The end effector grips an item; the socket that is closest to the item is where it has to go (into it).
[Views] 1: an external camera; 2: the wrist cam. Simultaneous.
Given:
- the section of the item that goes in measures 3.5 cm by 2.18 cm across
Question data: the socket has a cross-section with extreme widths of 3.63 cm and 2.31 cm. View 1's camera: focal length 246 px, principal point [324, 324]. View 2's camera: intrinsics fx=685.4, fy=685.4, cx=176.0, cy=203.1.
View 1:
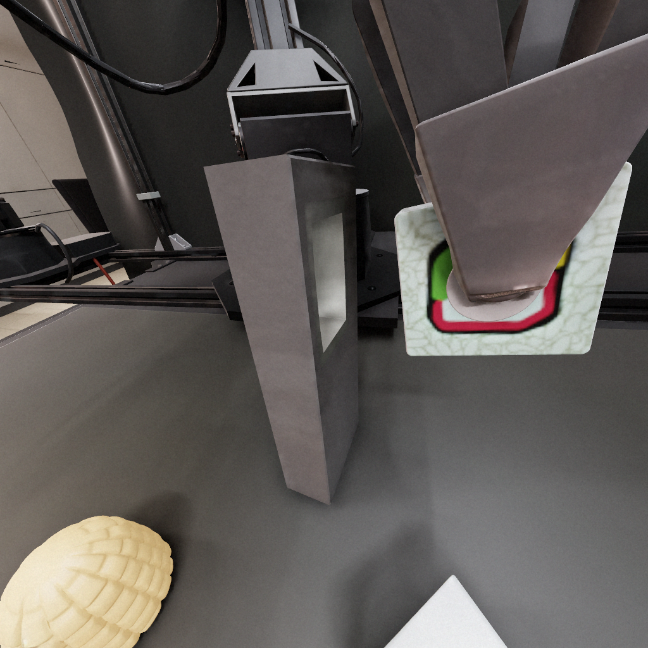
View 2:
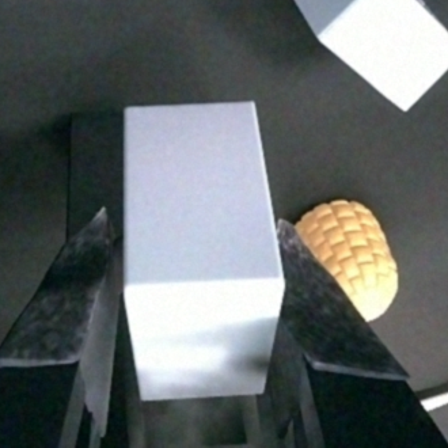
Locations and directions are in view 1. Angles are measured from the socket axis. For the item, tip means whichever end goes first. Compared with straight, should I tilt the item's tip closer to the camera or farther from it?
Farther from the camera.
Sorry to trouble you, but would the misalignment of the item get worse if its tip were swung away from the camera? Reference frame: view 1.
No
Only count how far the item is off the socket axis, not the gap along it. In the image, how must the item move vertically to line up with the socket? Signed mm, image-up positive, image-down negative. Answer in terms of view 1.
-1.8 mm
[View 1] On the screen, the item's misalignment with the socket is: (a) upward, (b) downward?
(a) upward
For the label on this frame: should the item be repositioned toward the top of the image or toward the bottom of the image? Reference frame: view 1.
Bottom
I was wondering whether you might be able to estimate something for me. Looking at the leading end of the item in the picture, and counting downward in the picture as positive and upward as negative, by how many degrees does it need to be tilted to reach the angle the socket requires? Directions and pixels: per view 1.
-10°
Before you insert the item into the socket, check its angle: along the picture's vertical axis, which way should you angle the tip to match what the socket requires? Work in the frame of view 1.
Up
